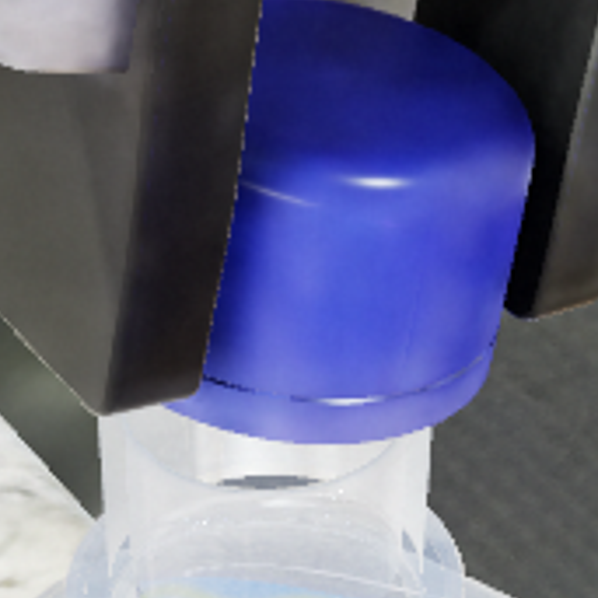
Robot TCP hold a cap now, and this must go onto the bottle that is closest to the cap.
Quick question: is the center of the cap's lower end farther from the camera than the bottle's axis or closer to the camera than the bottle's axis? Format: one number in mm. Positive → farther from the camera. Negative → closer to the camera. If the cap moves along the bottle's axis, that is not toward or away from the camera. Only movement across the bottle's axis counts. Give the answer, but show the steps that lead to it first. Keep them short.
Lower end at (292, 327), bottle at (268, 395)
Gap along the axis ≈ 6.2 mm
Pushed straight on, it lands at (292, 387)
Its miss has a component of 7.6 px farther from the camera
Scale that way ≈ 8.25 px/mm
Offset = 7.6 / 8.25 = 0.9 mm
Answer: 0.9
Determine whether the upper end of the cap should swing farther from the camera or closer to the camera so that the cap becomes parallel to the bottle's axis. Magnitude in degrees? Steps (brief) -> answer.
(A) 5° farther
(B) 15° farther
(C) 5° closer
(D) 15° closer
If it were straight, the cap would be seen about 51° from end-on
It's seen about 56° from end-on
Its upper end leans 56 - 51 = 5° farther from the camera, so its lower end points closer to the camera
Answer: C
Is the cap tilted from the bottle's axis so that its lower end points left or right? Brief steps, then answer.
Lower end at (292, 327)
20 mm back along its center line: (331, 100)
If it were straight, that would be at (294, 109)
The difference has a component of 37.6 px right
At about 14.43 px/mm, that's 37.6 / 14.43 = 2.6 mm
Its upper end leans asin(2.6 / 20) = 7° that way, so its lower end points left
Answer: Left
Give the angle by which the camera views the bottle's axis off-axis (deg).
49°
